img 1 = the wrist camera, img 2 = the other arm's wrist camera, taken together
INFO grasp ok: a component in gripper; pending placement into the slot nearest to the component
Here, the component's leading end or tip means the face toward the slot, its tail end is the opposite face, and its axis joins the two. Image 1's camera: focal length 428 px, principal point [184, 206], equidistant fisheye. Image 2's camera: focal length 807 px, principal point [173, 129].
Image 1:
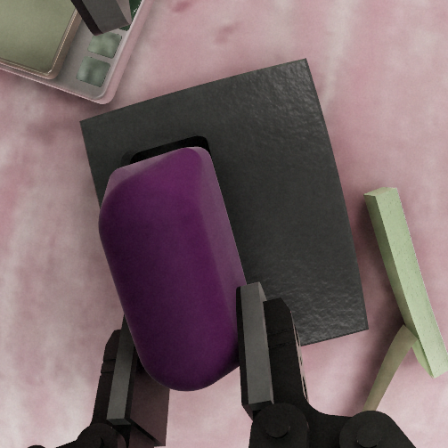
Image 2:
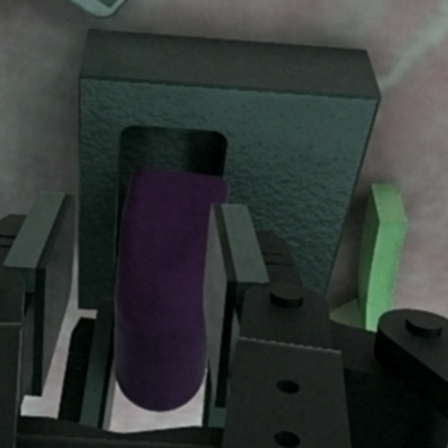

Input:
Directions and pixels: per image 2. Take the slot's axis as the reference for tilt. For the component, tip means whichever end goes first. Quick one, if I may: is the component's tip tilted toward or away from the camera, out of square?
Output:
Toward
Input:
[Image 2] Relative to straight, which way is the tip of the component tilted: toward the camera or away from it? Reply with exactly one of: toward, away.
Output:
toward
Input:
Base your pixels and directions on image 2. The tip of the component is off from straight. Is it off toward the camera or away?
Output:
toward
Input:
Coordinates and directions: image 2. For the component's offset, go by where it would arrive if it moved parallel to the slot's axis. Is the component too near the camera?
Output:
No
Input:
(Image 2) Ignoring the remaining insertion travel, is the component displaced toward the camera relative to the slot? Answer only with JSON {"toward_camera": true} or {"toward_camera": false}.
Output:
{"toward_camera": false}
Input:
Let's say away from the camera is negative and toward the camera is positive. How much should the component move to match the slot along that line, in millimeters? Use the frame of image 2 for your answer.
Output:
+4.9 mm
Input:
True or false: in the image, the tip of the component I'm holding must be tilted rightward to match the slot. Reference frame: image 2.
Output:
False
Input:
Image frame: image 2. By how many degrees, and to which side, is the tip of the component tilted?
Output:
5° to the right
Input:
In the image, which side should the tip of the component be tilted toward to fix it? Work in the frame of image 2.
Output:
Left
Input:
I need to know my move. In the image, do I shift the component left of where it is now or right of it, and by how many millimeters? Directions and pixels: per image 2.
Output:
Left of it, 3.0 mm
